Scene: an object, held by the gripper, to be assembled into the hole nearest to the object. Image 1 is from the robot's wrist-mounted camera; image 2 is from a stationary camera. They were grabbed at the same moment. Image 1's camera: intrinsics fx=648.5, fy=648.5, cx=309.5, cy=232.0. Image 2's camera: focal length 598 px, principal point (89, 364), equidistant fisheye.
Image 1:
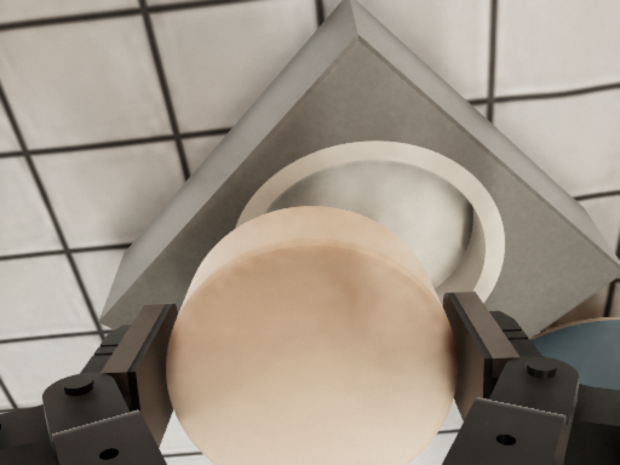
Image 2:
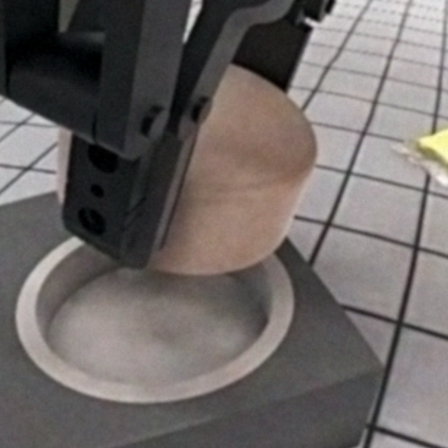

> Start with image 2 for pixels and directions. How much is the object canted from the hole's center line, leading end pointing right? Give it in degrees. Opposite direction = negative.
-13
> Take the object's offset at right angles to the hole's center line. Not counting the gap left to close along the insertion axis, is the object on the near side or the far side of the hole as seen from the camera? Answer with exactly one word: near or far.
far
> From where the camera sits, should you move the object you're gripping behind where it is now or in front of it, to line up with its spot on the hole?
In front
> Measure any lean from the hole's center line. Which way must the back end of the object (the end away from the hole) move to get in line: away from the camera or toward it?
Away from the camera
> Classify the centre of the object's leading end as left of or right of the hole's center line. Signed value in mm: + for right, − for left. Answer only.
8.8
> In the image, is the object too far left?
No
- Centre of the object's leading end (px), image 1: (311, 326)
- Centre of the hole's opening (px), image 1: (367, 263)
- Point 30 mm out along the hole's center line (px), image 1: (377, 338)
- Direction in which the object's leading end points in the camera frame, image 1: [-0.01, -0.33, 0.94]
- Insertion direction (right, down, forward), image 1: [-0.01, -0.57, 0.82]
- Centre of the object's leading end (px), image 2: (175, 187)
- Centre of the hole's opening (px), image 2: (153, 292)
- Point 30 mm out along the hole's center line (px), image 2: (142, 200)
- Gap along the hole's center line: 24.6 mm
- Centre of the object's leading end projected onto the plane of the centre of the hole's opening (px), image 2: (181, 259)
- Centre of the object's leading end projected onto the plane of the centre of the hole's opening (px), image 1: (309, 265)
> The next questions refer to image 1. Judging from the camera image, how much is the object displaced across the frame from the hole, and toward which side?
16.2 mm toward the left
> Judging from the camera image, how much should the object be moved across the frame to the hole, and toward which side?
16.2 mm toward the right
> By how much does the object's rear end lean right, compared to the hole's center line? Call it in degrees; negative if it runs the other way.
1
